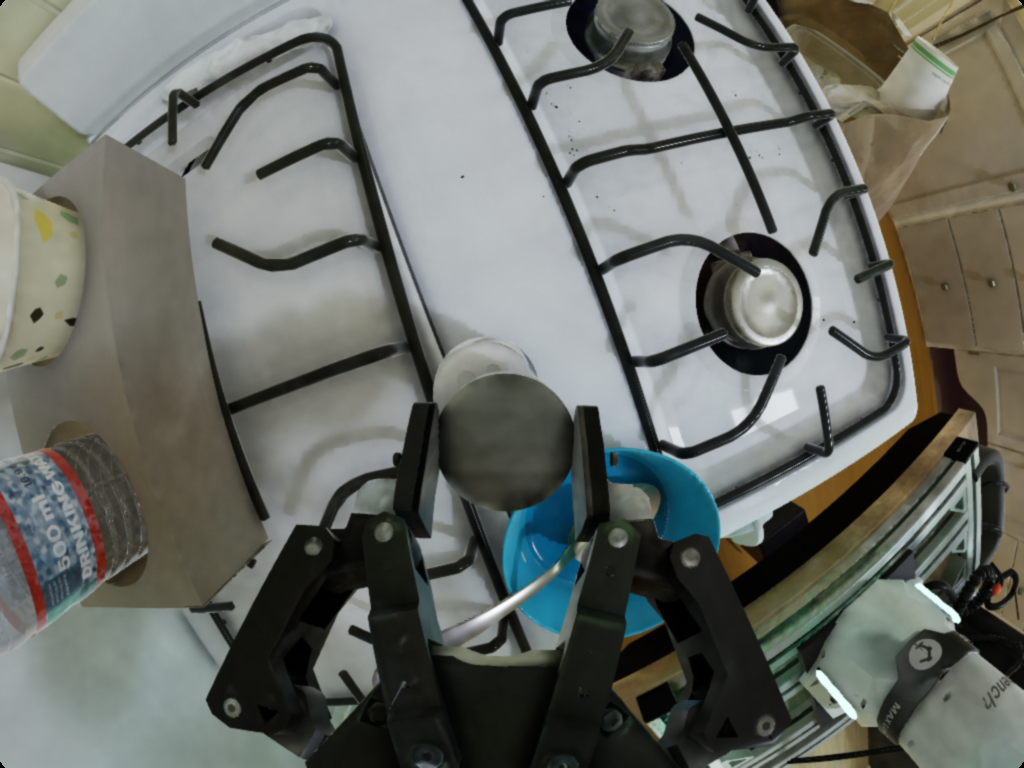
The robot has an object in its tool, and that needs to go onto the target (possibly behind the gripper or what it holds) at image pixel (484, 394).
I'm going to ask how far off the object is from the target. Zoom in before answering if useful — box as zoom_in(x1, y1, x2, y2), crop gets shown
zoom_in(350, 310, 600, 560)
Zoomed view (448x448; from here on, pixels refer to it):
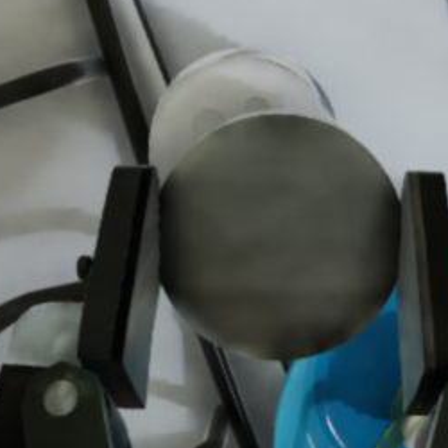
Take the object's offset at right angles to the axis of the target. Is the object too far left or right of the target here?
right
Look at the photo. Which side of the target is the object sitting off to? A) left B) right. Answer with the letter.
B
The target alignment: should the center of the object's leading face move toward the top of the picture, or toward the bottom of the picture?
Up
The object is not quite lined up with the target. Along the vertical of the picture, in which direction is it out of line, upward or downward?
Downward
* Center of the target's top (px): (240, 151)
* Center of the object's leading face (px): (278, 226)
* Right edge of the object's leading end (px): (395, 225)
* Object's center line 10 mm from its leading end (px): (278, 238)
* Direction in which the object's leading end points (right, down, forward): [-0.01, -0.09, 1.00]
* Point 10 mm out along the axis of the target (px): (238, 158)
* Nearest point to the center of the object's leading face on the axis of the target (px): (236, 161)
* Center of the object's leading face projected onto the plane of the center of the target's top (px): (278, 211)
